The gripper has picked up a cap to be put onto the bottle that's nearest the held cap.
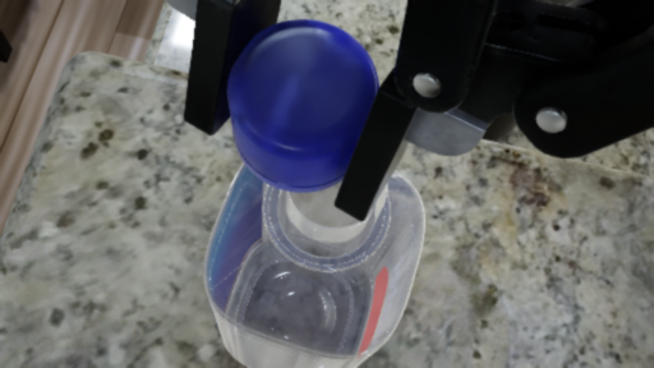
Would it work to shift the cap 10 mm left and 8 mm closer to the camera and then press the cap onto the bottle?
Not yet. That move goes the wrong way. Tilt the cap's top 3 degrees farther from the camera, pivoting on its leading end. Shift the cap 10 mm right and 8 mm closer to the camera. Then push it straight on.

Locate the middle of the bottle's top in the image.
(334, 182)

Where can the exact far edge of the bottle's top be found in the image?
(343, 134)

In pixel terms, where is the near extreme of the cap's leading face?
(288, 192)

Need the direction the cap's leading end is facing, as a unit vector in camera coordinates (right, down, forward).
[-0.05, 0.30, 0.95]

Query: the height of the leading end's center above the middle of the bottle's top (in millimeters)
10

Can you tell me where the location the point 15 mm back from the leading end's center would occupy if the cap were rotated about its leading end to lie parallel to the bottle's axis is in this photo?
(306, 96)

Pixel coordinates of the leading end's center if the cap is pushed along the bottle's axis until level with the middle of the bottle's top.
(299, 145)

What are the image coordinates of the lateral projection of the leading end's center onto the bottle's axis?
(338, 167)
